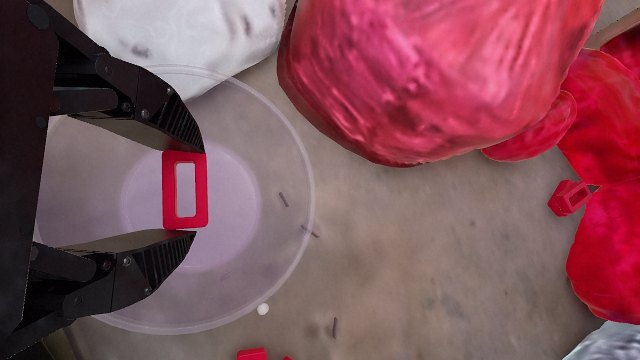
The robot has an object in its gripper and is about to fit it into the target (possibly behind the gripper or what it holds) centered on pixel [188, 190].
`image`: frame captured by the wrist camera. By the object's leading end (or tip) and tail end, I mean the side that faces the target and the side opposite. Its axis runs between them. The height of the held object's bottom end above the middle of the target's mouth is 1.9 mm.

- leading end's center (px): (186, 190)
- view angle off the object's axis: 6°
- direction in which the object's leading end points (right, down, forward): [-0.33, 0.10, 0.94]
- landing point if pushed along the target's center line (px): (187, 190)
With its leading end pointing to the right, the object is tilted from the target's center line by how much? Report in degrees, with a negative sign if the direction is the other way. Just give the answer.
-3
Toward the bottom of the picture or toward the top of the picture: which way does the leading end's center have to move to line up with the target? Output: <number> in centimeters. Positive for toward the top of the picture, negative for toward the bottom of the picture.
-0.01
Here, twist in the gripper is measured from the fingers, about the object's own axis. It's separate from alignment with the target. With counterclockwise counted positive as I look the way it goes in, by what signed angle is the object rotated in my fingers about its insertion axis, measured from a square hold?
7°
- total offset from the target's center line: 0.05 cm
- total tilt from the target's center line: 4°
